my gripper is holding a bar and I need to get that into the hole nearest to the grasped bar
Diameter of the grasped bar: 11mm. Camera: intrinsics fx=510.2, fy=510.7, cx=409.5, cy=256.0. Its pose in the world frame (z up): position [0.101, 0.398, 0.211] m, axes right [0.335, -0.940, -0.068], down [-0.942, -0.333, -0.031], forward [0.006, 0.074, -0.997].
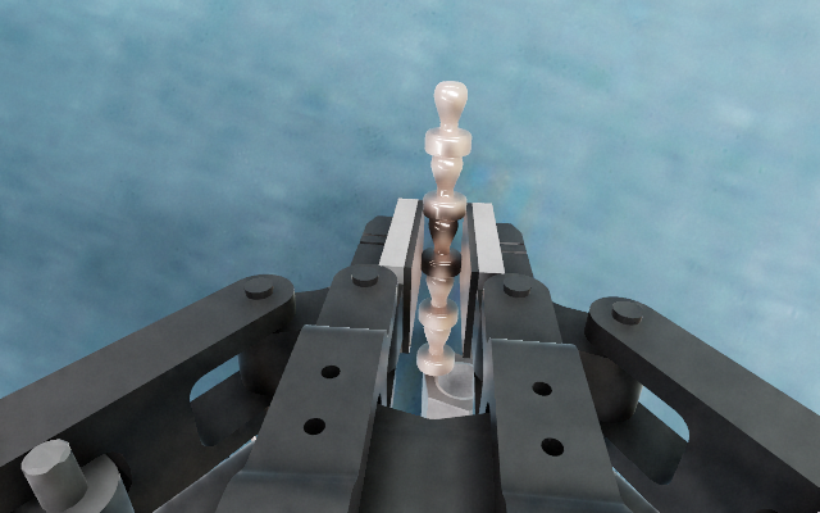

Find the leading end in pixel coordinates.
[435, 365]
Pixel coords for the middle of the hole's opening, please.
[461, 380]
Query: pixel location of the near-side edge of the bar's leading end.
[433, 377]
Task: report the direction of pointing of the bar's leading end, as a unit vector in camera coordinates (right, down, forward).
[-0.02, 0.89, 0.45]
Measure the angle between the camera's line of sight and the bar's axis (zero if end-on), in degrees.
51°
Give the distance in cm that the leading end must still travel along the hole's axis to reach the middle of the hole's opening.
0.12 cm
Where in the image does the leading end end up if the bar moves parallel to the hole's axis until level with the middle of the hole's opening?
[435, 368]
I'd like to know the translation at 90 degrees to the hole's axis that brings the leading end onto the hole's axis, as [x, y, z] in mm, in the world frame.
[0.1, -8.1, 3.5]
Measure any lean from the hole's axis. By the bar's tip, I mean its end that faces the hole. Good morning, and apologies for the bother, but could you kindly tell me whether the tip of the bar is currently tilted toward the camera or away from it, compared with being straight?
Toward
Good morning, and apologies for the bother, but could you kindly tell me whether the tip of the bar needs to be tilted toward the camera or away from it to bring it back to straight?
Away
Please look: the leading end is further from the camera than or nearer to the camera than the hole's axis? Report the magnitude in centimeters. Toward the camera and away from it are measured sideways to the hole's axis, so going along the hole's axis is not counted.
further, 0.40 cm
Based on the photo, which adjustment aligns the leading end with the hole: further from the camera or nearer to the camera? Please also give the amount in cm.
nearer, 0.40 cm
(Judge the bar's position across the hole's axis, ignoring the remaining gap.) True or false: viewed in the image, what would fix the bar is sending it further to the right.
True
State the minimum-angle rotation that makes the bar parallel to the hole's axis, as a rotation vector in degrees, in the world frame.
[1, -3, 0]
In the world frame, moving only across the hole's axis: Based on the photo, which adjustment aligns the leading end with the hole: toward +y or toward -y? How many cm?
-y, 0.81 cm
